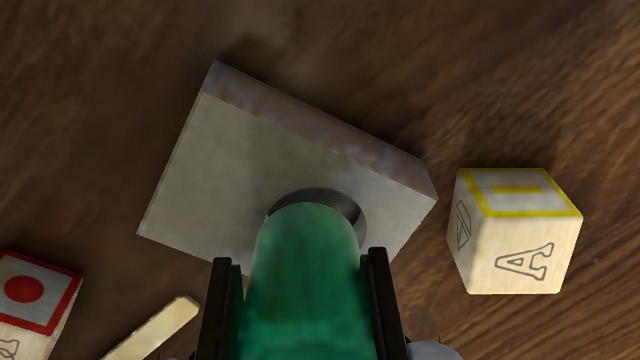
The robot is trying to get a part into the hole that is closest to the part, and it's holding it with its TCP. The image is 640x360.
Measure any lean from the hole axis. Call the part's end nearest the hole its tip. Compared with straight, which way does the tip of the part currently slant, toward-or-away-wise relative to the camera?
Away from the camera

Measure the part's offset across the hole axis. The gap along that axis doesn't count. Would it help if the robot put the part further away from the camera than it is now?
No

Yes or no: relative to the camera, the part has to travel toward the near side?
Yes

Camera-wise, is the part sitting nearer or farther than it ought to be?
farther

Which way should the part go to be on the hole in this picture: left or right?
right

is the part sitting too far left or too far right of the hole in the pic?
too far left

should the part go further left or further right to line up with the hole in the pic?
further right
